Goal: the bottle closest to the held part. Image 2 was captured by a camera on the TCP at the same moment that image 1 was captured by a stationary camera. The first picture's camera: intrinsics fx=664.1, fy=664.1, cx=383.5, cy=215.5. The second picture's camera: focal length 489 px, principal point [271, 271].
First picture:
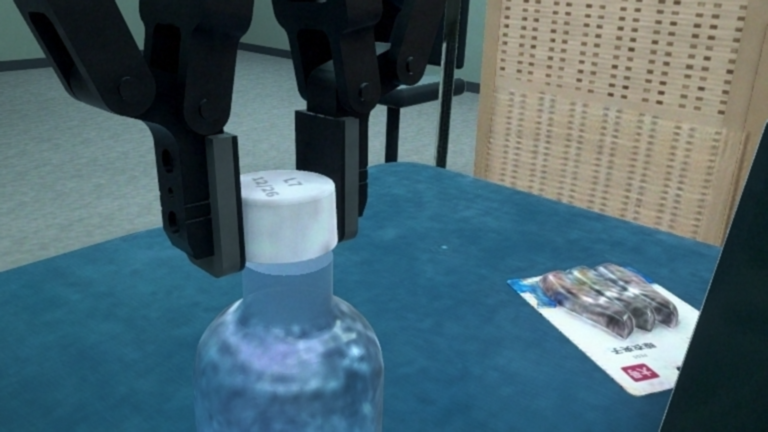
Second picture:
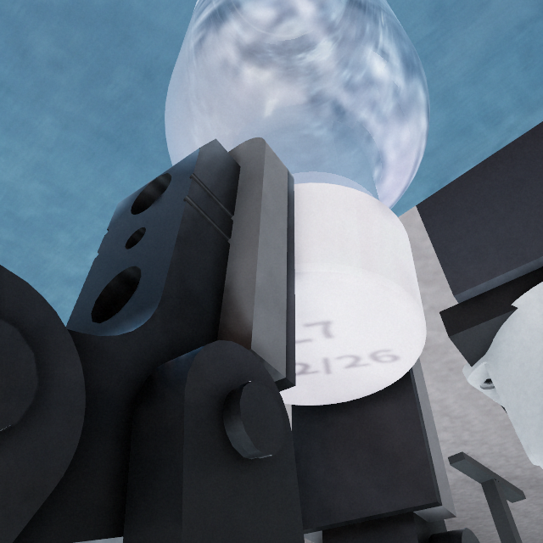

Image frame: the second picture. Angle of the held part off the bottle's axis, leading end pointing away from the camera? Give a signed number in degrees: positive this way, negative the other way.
-1
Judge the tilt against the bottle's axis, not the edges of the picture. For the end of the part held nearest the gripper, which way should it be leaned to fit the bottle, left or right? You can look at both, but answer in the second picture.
right
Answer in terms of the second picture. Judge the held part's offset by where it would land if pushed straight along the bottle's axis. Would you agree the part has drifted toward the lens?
No
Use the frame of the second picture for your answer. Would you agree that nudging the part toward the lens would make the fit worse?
No
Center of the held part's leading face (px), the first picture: [280, 242]
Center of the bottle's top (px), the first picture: [287, 255]
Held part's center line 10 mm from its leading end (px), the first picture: [279, 209]
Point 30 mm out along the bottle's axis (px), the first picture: [286, 154]
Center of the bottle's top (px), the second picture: [307, 239]
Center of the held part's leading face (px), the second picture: [309, 263]
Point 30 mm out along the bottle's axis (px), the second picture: [327, 396]
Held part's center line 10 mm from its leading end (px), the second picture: [311, 310]
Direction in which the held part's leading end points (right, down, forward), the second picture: [0.02, -0.71, 0.70]
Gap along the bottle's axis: 4 mm
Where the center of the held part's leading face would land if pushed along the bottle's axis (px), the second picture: [307, 247]
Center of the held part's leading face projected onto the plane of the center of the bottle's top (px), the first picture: [281, 255]
